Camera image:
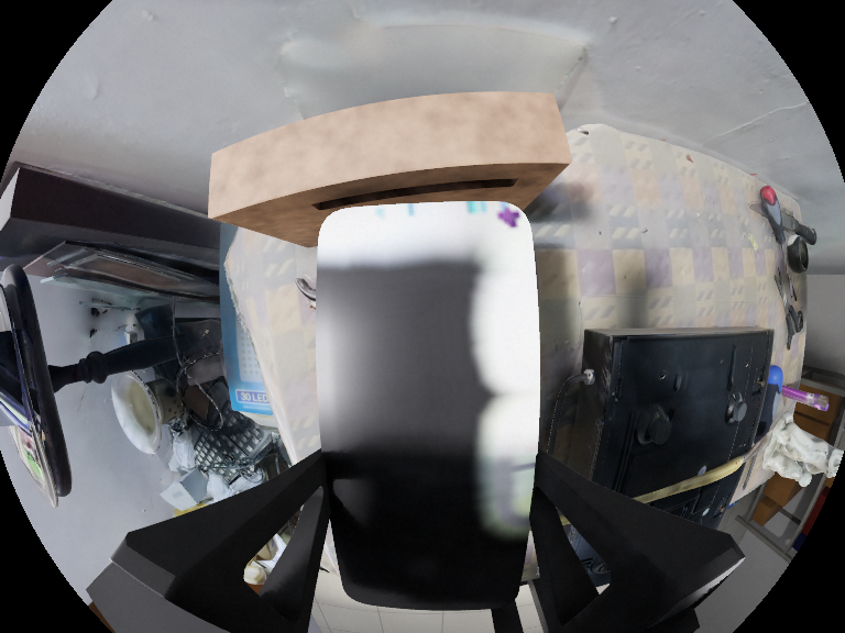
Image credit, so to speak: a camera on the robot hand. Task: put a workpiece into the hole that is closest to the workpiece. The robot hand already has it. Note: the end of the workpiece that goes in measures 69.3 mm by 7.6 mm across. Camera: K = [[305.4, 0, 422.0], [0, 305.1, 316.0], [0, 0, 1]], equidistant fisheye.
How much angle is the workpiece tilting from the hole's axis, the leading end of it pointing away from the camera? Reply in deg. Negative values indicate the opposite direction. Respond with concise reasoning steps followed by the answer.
Leading end at (423, 206)
50 mm back along its center line: (426, 359)
If it were straight, that would be at (439, 356)
The difference has a component of 4.4 px toward the camera
At about 0.66 px/mm, that's 4.4 / 0.66 = 6.7 mm
Its tail end leans asin(6.7 / 50) = 8° that way, so its leading end points away from the camera
So: 8
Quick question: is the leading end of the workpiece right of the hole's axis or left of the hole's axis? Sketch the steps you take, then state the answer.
Leading end at (423, 206), hole at (413, 190)
Gap along the axis ≈ 6.0 mm
Pushed straight in, it lands at (421, 189)
Its miss has a component of 8.0 px right
Scale that way ≈ 2.99 px/mm
Offset = 8.0 / 2.99 = 2.7 mm
So: right
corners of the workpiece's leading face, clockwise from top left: (333, 208), (513, 200), (509, 209), (340, 216)
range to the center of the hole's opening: 10.5 cm
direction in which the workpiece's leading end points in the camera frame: [-0.02, -1.00, 0.06]
